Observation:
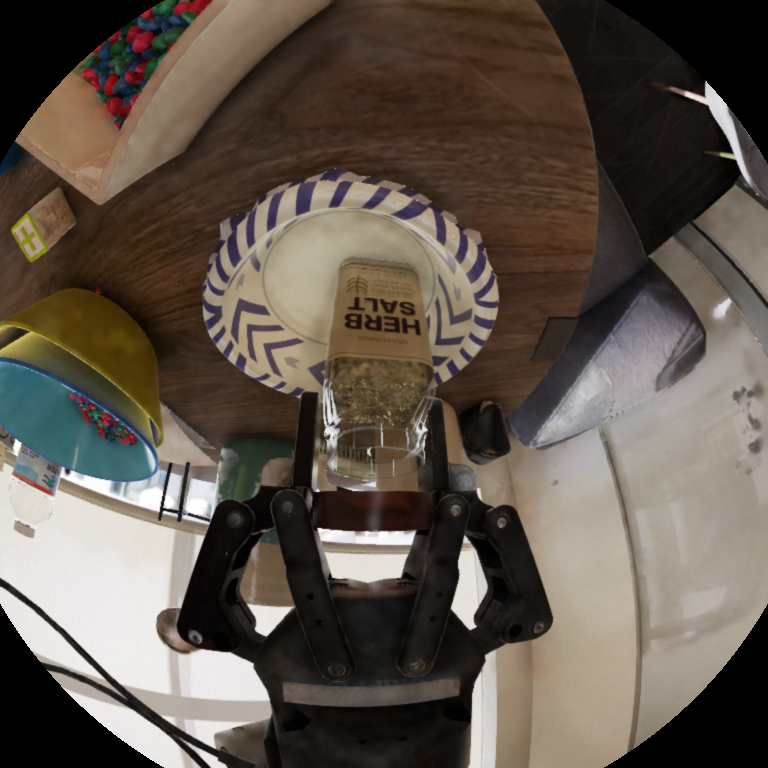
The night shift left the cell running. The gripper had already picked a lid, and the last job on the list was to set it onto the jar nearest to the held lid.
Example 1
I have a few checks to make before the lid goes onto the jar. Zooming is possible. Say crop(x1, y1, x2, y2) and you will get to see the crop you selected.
crop(270, 370, 460, 560)
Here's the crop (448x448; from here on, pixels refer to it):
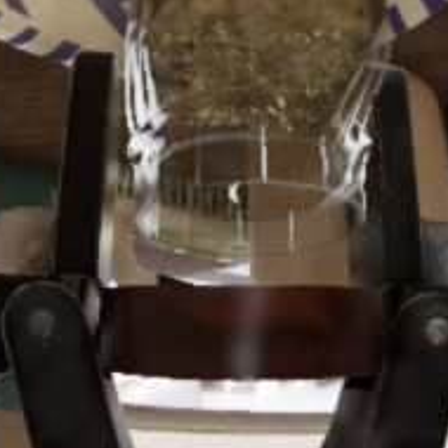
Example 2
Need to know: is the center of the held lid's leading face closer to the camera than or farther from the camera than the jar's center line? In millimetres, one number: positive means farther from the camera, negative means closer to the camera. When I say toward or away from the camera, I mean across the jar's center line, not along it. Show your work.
Leading end at (240, 294), jar at (251, 224)
Gap along the axis ≈ 11.8 mm
Pushed straight on, it lands at (240, 222)
Its miss has a component of 1.5 px closer to the camera
Scale that way ≈ 2.07 px/mm
Offset = 1.5 / 2.07 = 0.7 mm
Final answer: -0.7
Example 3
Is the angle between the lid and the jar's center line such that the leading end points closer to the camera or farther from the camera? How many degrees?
10 degrees closer
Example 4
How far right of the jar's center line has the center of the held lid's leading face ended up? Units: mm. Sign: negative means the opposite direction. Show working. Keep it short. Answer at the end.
Leading end at (240, 294), jar at (251, 224)
Gap along the axis ≈ 11.8 mm
Pushed straight on, it lands at (240, 222)
Its miss has a component of 11.2 px left
Scale that way ≈ 6.29 px/mm
Offset = 11.2 / 6.29 = 1.8 mm
Final answer: -1.8
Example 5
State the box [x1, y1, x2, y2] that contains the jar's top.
[135, 179, 366, 256]
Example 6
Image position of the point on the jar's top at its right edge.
(366, 221)
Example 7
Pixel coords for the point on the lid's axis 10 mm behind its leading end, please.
(240, 358)
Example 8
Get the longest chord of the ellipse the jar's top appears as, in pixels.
231
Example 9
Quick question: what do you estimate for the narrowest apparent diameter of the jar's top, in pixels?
77
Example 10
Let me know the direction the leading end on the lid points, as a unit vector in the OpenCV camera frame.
[0.00, -0.91, 0.41]
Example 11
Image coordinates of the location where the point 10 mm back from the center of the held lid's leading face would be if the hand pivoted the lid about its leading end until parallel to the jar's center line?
(241, 358)
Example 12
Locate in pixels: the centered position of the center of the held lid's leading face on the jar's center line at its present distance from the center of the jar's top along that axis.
(252, 295)
